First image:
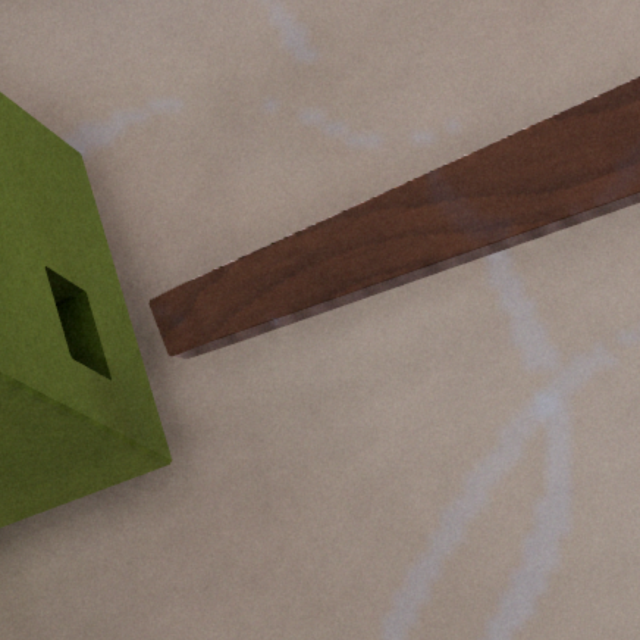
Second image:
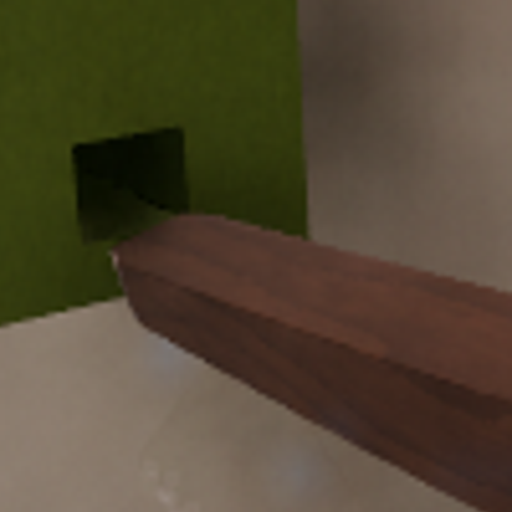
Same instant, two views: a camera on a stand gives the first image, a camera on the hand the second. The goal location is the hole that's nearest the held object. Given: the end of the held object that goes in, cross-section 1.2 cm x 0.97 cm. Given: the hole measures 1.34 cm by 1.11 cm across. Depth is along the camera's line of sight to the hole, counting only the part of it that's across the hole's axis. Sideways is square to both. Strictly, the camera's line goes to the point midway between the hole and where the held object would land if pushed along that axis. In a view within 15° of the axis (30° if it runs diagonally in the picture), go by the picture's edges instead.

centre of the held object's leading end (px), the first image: [166, 330]
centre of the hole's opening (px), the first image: [78, 324]
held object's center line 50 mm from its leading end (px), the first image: [590, 161]
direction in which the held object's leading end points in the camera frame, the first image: [-0.93, 0.37, 0.04]
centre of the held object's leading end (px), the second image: [153, 259]
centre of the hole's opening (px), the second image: [132, 184]
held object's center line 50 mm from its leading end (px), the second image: [476, 390]
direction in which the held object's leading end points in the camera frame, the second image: [-0.66, -0.11, 0.74]
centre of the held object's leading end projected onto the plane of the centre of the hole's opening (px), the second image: [113, 236]
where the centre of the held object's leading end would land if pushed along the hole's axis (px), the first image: [82, 362]
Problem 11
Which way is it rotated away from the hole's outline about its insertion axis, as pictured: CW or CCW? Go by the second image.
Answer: CCW
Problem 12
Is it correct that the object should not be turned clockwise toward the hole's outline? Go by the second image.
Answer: No
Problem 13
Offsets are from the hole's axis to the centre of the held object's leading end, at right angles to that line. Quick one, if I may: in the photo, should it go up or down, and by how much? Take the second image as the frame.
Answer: Up, 5.9 mm
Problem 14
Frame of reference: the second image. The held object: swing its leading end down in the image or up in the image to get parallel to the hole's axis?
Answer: up
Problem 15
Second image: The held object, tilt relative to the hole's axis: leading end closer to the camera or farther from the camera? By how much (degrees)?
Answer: closer, 1°
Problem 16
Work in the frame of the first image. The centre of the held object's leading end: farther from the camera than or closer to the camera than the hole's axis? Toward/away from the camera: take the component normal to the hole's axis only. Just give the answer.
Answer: closer
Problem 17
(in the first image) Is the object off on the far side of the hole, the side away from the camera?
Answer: No
